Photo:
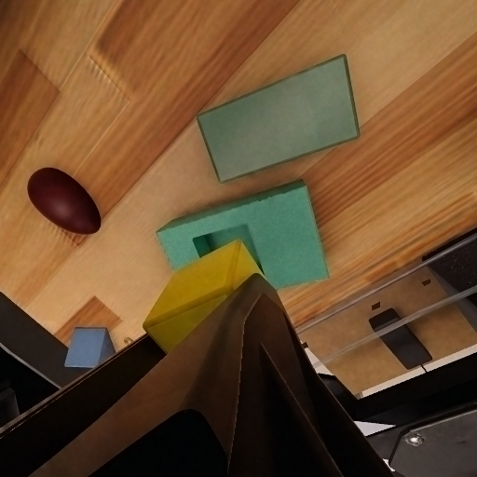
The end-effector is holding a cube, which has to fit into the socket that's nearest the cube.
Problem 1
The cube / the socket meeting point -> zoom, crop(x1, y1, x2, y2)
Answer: crop(120, 160, 350, 390)
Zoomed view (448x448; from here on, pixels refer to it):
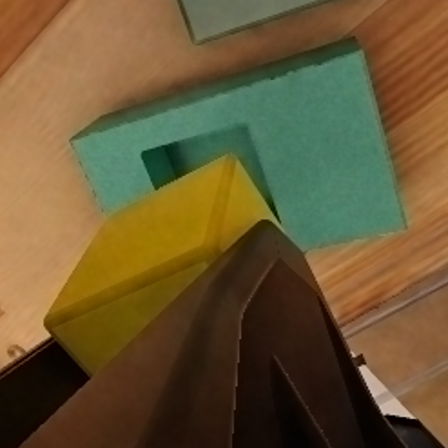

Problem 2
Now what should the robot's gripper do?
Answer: Tilt the cube's rear end 4° left and 2° closer to the camera, pivoting on its leading end. Twist it 12° clockwise, as seen from its rear end. Move the cube 4 mm left and 10 mm farther from the camera. Then push it straight in.

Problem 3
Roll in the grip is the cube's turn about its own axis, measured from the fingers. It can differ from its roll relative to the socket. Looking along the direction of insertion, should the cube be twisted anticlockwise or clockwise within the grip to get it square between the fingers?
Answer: anticlockwise

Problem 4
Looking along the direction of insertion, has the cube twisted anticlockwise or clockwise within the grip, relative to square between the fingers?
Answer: clockwise
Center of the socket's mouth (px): x=211, y=190
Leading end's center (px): x=210, y=243
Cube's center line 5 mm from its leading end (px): x=206, y=260
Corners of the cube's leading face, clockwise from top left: x=105, y=214, x=233, y=148, x=314, y=273, x=190, y=323
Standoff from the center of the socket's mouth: 40 mm
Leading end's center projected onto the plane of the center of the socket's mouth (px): x=238, y=164
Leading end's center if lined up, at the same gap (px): x=174, y=276
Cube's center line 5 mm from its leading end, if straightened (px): x=205, y=258
